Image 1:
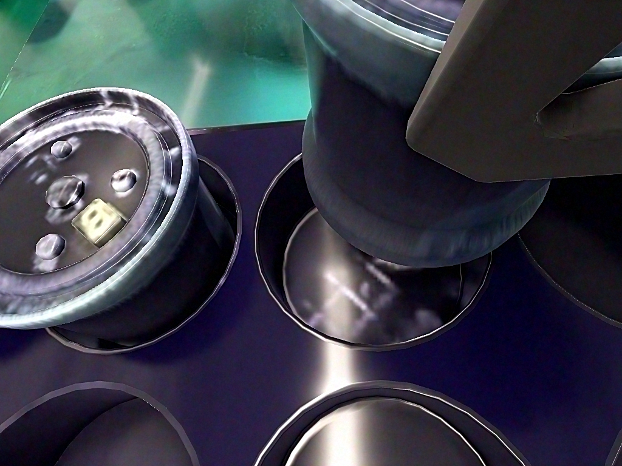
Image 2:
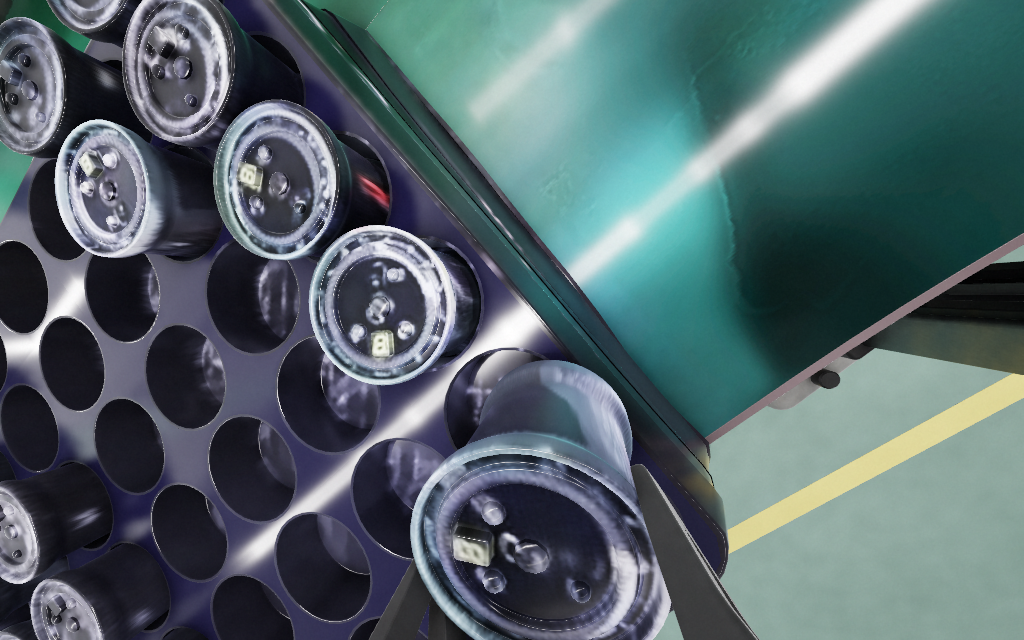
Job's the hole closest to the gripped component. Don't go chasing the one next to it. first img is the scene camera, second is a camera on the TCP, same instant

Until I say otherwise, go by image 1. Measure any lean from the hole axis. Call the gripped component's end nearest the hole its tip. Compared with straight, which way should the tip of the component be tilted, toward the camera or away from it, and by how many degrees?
Toward the camera, 4°

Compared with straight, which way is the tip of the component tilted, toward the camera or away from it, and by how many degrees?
Away from the camera, 4°

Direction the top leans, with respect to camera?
Toward the camera.

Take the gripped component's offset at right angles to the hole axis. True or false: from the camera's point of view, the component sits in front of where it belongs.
False

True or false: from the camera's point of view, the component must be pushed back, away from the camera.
False

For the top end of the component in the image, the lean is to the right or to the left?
right

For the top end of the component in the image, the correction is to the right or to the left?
left

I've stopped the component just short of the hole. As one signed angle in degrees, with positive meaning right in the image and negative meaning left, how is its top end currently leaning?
5°

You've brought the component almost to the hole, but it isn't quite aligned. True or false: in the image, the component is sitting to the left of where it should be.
False
